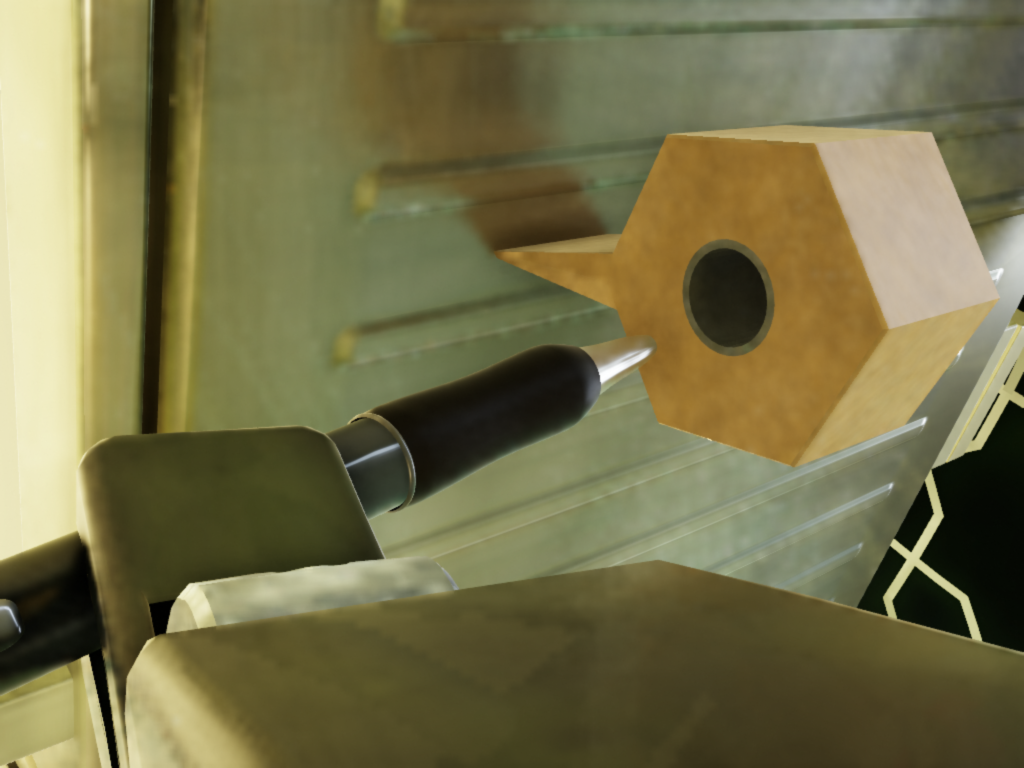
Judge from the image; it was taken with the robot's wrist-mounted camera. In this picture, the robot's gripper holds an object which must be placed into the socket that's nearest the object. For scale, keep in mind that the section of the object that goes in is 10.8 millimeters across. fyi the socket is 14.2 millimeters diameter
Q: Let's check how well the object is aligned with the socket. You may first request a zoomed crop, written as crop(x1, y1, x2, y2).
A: crop(380, 120, 960, 700)
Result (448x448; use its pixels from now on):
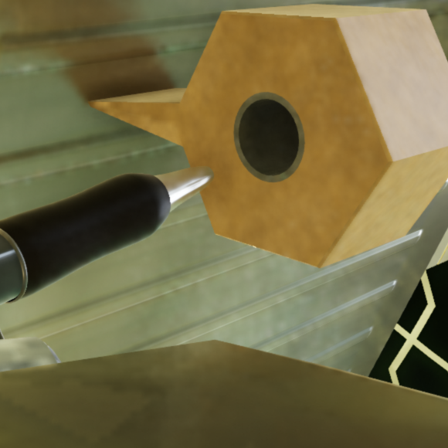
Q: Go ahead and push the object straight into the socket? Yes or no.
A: No. Tilt the object's back end 6° up in the image and 7° away from the camera, pivoting on its leading end. Shift the object 3.9 mm up in the image. Then push it straight in.
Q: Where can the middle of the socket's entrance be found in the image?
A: (267, 137)
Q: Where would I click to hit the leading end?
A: (207, 173)
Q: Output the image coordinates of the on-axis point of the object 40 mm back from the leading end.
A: (42, 245)
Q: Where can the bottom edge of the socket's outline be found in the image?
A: (276, 175)
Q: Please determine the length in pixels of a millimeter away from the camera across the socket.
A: 4.2
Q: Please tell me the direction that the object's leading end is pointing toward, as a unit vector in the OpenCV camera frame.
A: [0.66, -0.28, 0.70]
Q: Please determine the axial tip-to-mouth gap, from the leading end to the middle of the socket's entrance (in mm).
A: 16.8 mm
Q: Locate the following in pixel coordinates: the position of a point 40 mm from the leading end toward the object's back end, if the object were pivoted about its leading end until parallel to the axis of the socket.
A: (14, 220)
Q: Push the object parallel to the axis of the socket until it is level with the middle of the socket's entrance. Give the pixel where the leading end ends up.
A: (271, 158)
